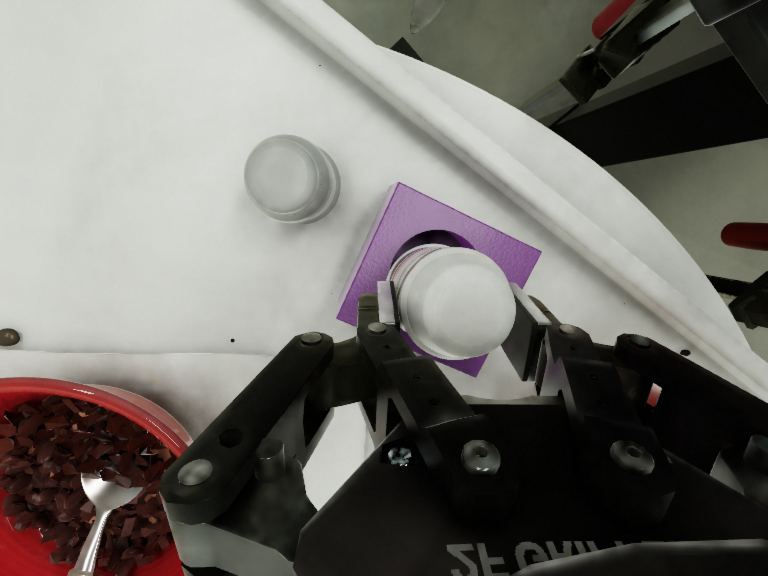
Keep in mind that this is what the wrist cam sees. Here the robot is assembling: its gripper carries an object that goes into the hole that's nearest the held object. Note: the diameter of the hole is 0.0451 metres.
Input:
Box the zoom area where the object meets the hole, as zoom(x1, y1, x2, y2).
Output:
zoom(330, 170, 570, 410)
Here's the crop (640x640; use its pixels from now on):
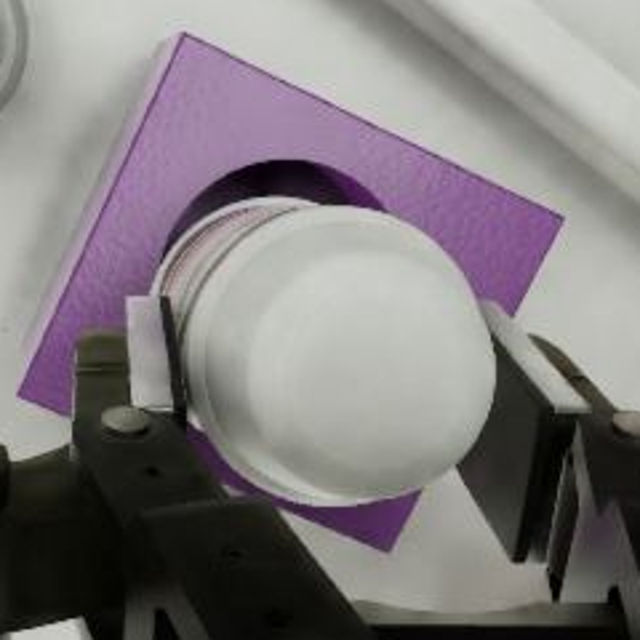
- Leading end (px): [272, 324]
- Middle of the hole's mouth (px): [283, 286]
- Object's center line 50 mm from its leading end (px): [336, 357]
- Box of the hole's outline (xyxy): [158, 160, 407, 407]
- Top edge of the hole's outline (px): [286, 159]
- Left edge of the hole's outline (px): [157, 288]
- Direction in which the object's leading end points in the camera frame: [-0.05, -0.08, 1.00]
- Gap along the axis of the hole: 7 mm
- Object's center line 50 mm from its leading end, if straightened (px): [343, 402]
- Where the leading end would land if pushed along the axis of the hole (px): [265, 316]
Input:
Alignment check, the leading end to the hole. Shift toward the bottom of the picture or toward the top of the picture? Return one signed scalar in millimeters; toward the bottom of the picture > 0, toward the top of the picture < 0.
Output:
-5
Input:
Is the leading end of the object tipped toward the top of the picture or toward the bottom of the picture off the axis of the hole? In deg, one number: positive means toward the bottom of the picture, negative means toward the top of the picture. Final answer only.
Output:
7
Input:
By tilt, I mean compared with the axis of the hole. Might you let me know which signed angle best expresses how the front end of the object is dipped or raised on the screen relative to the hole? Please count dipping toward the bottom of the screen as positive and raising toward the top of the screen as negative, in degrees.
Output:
+7°
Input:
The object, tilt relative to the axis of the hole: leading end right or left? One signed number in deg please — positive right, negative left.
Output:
1
